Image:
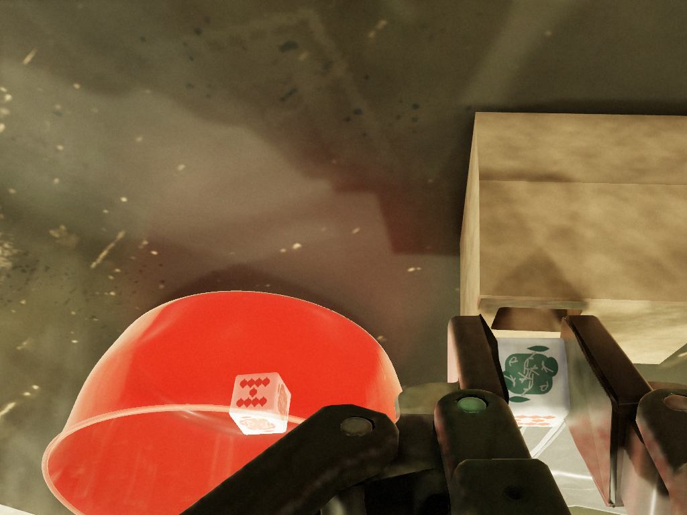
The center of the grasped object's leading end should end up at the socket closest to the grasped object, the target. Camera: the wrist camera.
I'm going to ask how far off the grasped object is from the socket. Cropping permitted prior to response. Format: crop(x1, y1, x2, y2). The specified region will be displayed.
crop(410, 280, 600, 470)
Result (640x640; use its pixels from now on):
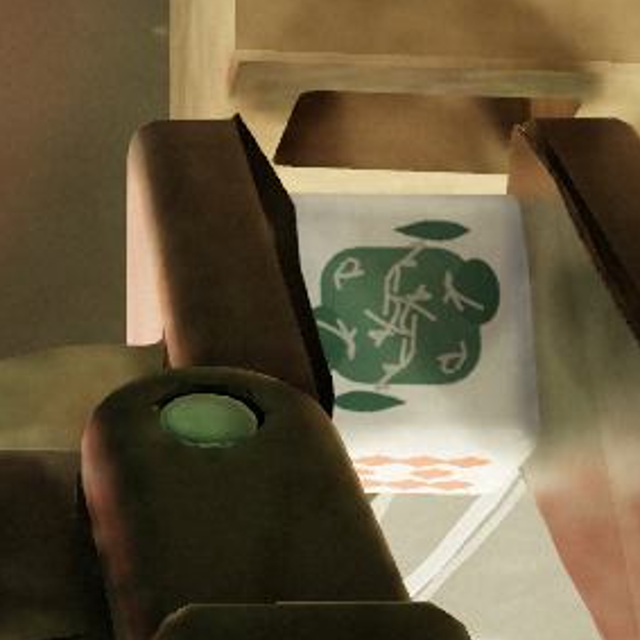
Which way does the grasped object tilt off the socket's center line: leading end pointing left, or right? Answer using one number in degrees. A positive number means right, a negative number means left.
-1.4
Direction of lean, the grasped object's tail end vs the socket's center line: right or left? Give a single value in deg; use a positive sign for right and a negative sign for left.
1.4
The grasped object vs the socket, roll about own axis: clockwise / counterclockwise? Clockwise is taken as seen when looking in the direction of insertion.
counterclockwise
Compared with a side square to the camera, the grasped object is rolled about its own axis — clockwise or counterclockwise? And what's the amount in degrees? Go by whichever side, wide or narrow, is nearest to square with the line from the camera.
clockwise, 6.9°
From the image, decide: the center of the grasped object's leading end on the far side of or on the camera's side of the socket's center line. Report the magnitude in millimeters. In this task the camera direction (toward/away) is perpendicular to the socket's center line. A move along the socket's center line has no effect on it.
camera's side, 2.6 mm
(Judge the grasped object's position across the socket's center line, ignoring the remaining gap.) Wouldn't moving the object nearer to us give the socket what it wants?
No
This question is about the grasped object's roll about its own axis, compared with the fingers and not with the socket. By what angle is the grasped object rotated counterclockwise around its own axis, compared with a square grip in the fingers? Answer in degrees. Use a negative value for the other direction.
3.7
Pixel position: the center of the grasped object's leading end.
(378, 223)
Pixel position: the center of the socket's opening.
(420, 134)
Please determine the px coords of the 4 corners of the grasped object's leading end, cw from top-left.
(260, 187), (527, 188), (488, 256), (243, 255)
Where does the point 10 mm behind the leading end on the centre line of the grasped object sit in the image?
(386, 378)
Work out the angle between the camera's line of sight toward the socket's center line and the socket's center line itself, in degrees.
73.5°
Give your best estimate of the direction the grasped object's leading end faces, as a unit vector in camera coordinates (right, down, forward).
[0.03, -0.93, 0.37]
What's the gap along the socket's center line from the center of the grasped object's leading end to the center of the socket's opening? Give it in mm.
6.6 mm
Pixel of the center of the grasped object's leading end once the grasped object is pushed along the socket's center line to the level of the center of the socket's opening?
(376, 123)
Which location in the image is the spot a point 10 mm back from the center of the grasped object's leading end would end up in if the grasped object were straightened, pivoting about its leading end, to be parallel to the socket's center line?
(382, 379)
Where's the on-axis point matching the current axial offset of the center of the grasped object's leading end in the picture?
(423, 233)
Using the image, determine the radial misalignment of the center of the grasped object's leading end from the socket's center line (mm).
3.8 mm
